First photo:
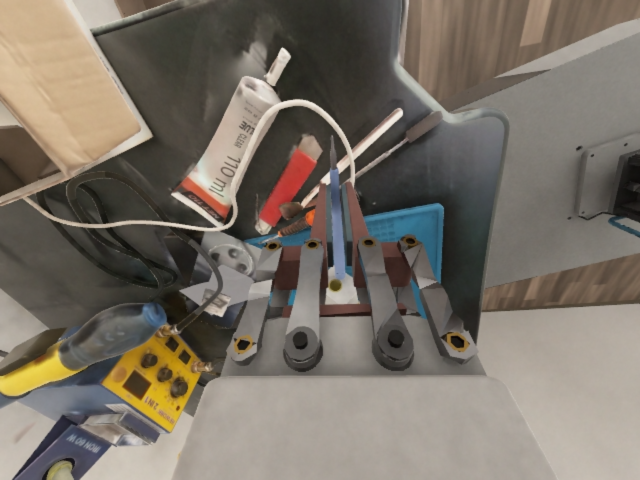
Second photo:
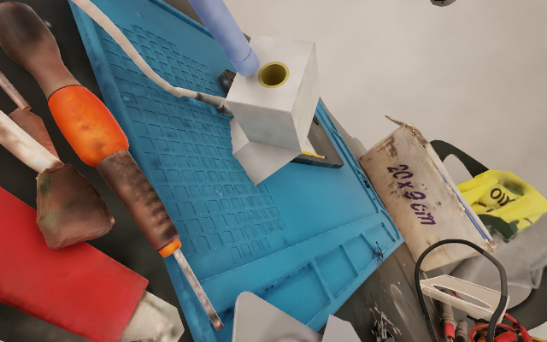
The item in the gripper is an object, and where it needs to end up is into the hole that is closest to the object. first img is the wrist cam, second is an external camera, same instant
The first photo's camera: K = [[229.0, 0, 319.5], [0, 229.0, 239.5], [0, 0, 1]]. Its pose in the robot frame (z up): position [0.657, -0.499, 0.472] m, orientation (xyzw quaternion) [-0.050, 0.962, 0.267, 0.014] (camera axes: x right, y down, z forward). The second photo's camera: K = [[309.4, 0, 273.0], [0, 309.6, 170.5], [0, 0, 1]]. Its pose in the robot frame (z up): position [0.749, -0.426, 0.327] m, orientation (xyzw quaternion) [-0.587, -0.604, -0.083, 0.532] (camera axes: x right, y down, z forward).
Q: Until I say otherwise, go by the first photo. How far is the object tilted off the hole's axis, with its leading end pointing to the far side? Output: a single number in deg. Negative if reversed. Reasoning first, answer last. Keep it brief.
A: If it were straight, the object would be seen about 25° from end-on
It's seen about 33° from end-on
Its tail end leans 33 - 25 = 8° to the far side, so its leading end points to the near side
So: -8

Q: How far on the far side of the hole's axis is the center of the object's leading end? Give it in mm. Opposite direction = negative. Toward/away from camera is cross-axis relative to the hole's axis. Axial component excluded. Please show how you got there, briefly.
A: The first photo: leading end at (340, 275), hole at (335, 285)
The second photo: leading end at (249, 67), hole at (273, 74)
Let g be the gap along the axis, d the offset away from the first photo's camera, and s the offset to the right in the first photo
s ≈ 6.4 mm
In the first photo it looks 8.9 mm out along the axis: 0.39 g + 0.92 d - 0.03 s = 8.9
In the second photo it looks 6.2 mm out along the axis: 0.64 g - 0.17 d + 0.75 s = 6.2
Solving: g = 4.3 mm, d = 8.0 mm
So: 8.0

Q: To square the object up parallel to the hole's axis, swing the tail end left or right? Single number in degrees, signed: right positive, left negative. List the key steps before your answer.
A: Leading end at (340, 275)
50 mm back along its center line: (338, 244)
If it were straight, that would be at (337, 251)
The difference has a component of 1.4 px right
At about 1.15 px/mm, that's 1.4 / 1.15 = 1.2 mm
Its tail end leans asin(1.2 / 50) = 1° that way, so its leading end points left
So: -1

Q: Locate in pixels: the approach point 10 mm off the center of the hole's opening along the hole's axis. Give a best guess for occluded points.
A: (334, 281)

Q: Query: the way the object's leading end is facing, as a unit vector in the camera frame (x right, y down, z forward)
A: [0.10, 0.67, 0.74]

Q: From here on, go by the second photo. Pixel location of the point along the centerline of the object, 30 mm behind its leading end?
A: (217, 18)

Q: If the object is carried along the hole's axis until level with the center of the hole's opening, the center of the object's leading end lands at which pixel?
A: (252, 73)

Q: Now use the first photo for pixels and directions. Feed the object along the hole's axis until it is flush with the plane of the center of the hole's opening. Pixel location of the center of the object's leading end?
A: (340, 277)

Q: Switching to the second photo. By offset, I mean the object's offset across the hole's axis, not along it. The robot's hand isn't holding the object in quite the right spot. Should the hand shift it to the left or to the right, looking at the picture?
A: It should shift it to the right.

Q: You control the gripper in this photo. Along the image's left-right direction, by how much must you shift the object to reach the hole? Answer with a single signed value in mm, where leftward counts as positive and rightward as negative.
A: -9.0 mm
